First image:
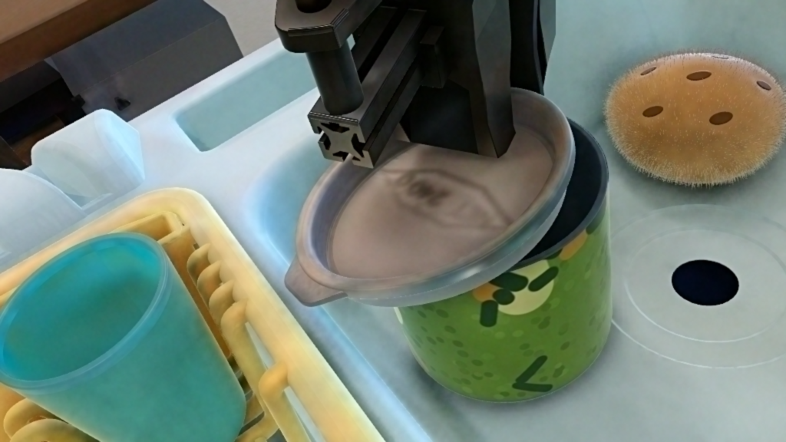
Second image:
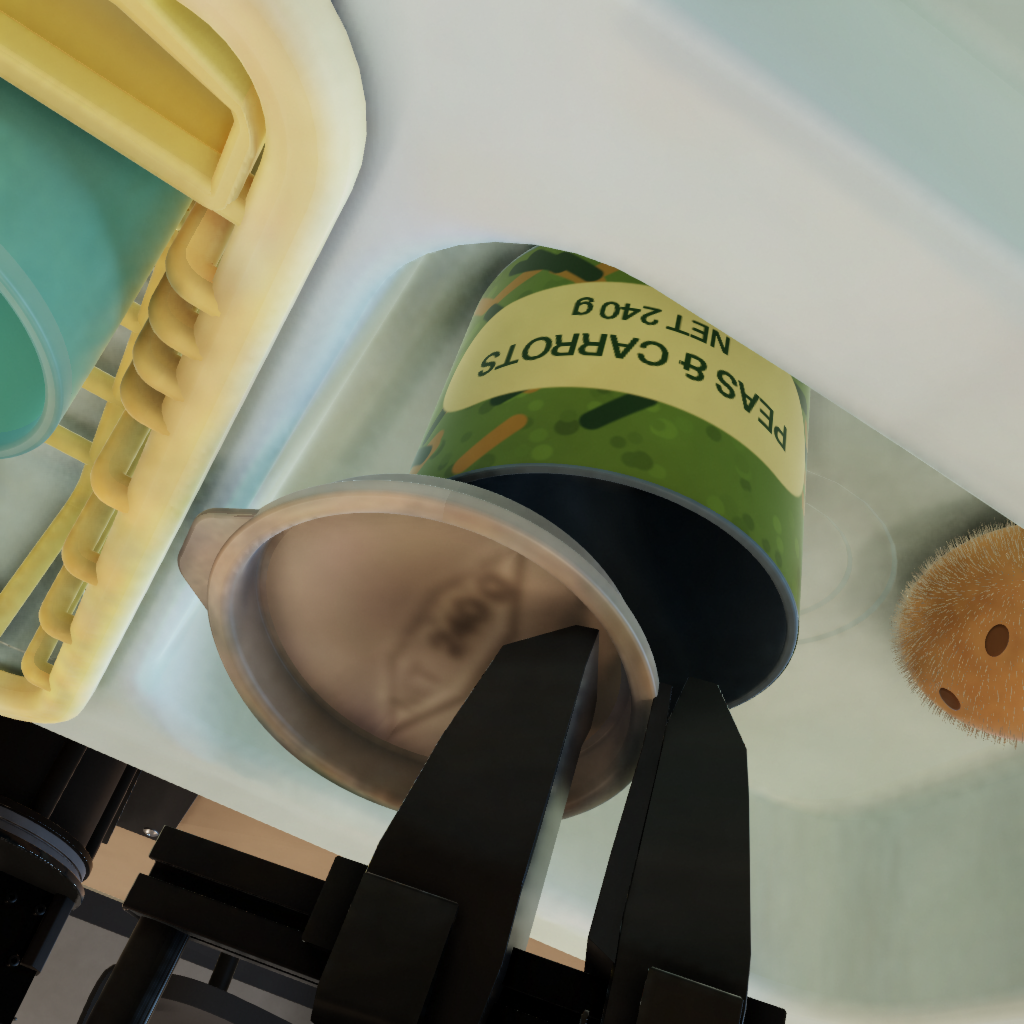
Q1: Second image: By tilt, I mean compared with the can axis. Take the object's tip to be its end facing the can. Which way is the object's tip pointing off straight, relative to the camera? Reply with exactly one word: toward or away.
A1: away
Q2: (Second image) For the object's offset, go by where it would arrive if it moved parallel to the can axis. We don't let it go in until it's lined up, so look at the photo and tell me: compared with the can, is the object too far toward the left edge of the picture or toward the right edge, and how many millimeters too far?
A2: Toward the left edge, 18.7 mm
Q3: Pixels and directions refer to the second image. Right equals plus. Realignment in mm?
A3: 18.7 mm
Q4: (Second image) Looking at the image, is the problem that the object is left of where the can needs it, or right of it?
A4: It's left of it.
